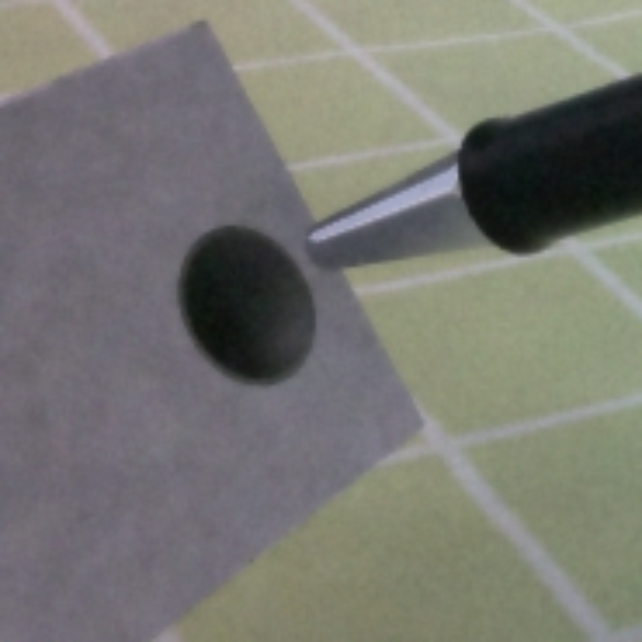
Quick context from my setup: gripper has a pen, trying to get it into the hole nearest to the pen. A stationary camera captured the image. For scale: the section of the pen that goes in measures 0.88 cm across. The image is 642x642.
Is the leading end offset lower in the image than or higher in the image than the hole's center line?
Higher
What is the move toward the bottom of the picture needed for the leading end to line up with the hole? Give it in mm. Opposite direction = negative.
2.2
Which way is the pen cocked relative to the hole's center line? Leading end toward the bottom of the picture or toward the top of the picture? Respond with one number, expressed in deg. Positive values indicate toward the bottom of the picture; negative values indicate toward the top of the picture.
0
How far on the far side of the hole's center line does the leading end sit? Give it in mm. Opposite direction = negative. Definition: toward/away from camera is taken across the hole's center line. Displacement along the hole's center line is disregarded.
-4.0
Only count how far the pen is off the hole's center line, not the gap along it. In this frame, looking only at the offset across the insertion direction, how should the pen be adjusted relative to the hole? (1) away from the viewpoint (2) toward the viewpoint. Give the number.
1
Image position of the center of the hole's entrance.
(249, 305)
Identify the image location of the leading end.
(321, 248)
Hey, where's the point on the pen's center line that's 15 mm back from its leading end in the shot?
(503, 190)
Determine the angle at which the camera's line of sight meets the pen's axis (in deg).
47
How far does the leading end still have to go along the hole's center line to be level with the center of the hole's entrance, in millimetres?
11.6 mm
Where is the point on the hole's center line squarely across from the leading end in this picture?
(375, 265)
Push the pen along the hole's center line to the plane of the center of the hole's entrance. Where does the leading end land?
(192, 290)
